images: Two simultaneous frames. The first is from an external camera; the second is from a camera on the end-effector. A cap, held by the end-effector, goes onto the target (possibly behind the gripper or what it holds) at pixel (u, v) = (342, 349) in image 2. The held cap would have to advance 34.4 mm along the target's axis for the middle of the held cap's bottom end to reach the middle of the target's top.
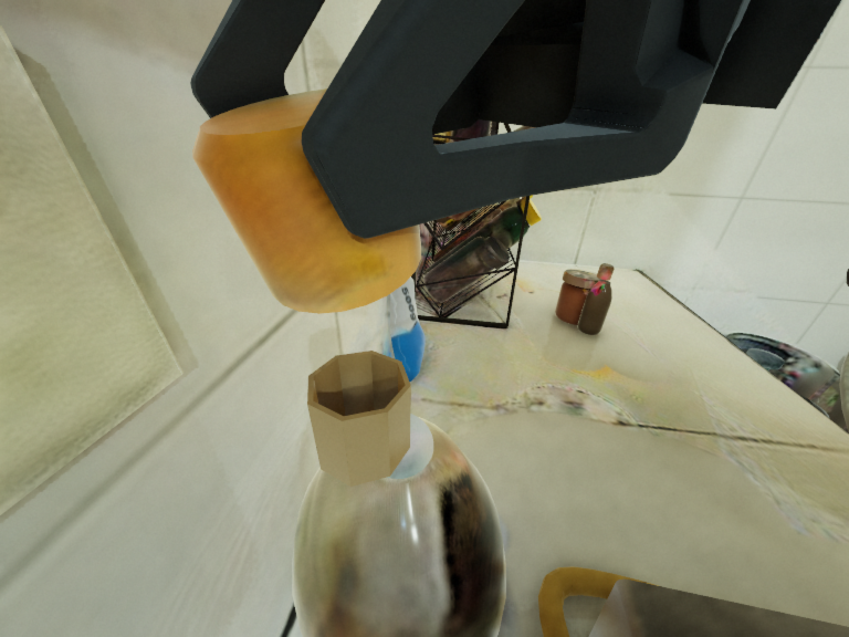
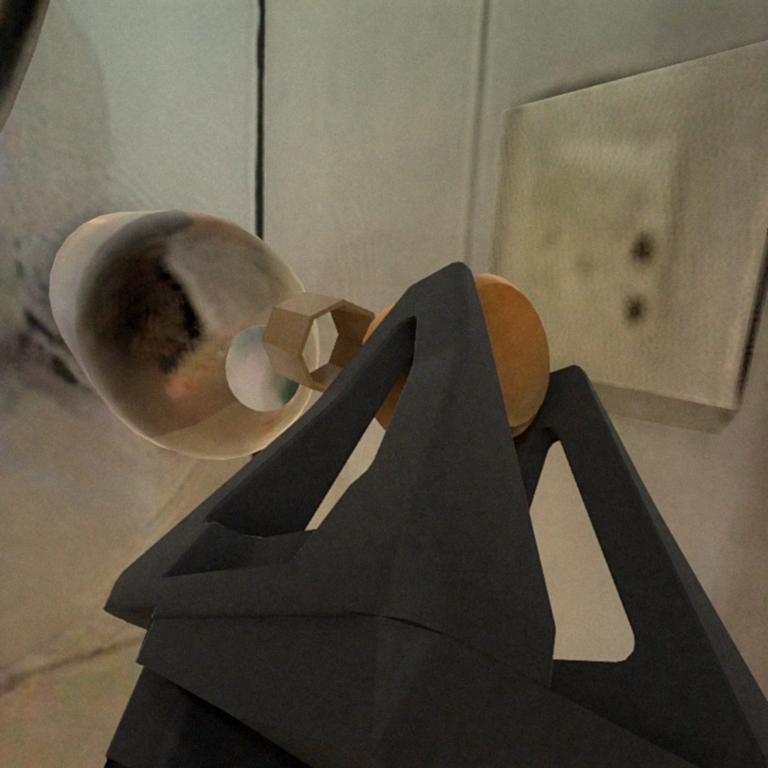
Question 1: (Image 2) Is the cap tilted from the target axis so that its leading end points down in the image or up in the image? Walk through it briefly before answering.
Leading end at (415, 372)
20 mm back along its center line: (479, 363)
If it were straight, that would be at (472, 390)
The difference has a component of 28.0 px up in the image
At about 4.76 px/mm, that's 28.0 / 4.76 = 5.9 mm
Its rear end leans asin(5.9 / 20) = 17° that way, so its leading end points down in the image
Answer: down
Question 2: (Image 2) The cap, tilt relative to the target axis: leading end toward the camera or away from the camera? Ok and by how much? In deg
toward, 1°
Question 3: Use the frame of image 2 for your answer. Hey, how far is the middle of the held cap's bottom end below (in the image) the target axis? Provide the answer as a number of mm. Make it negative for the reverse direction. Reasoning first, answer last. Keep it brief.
Leading end at (415, 372), target at (342, 349)
Gap along the axis ≈ 34.4 mm
Pushed straight on, it lands at (343, 349)
Its miss has a component of 0.8 px up in the image
Scale that way ≈ 3.53 px/mm
Offset = 0.8 / 3.53 = 0.2 mm
Answer: -0.2
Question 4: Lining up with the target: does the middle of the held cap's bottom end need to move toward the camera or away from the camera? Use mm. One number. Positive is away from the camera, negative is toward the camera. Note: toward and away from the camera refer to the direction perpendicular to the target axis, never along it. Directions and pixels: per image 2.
-0.3
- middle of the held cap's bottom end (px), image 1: (346, 259)
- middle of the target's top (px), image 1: (359, 380)
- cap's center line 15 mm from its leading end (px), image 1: (323, 192)
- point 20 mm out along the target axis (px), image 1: (353, 317)
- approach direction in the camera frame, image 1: [-0.03, 0.87, 0.49]
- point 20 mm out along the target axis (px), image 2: (381, 362)
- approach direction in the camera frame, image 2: [-0.55, -0.21, 0.81]
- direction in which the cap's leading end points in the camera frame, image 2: [-0.63, 0.08, 0.78]
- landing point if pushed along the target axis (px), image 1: (357, 381)
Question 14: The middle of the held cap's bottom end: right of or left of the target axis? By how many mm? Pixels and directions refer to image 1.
left, 0.3 mm
